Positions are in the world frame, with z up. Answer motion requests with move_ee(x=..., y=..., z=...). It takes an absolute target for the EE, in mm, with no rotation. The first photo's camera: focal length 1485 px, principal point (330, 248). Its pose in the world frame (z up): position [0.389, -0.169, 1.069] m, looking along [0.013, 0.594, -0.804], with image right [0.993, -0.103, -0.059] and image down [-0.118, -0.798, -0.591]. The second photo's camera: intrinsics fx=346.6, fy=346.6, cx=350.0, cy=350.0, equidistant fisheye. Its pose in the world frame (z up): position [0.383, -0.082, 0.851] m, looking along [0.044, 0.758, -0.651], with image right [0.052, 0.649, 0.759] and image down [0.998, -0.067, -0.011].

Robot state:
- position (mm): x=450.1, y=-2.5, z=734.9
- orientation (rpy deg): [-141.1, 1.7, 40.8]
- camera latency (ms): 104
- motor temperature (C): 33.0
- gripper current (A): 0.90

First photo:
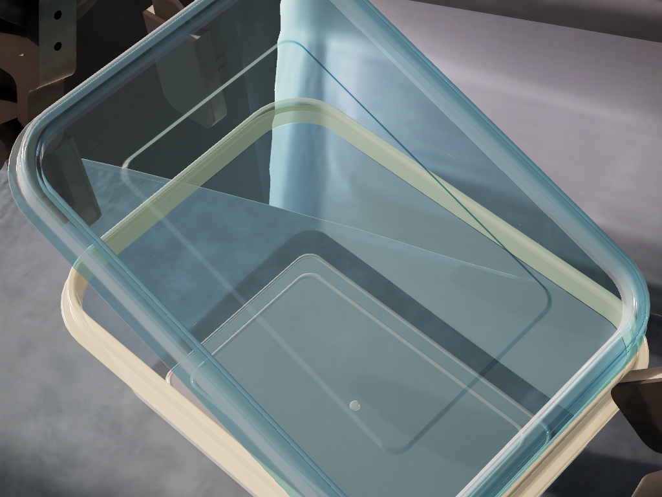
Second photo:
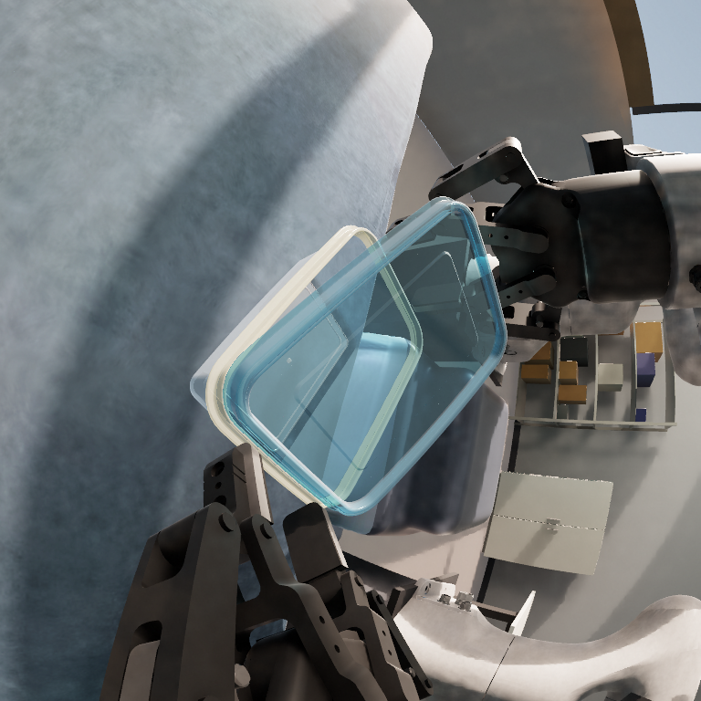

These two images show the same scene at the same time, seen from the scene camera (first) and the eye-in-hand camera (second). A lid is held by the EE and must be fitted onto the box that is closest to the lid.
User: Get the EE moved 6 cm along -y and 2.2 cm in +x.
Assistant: move_ee(x=472.1, y=-62.5, z=734.9)
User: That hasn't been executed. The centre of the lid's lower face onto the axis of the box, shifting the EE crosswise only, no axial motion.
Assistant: move_ee(x=450.8, y=-1.8, z=734.9)
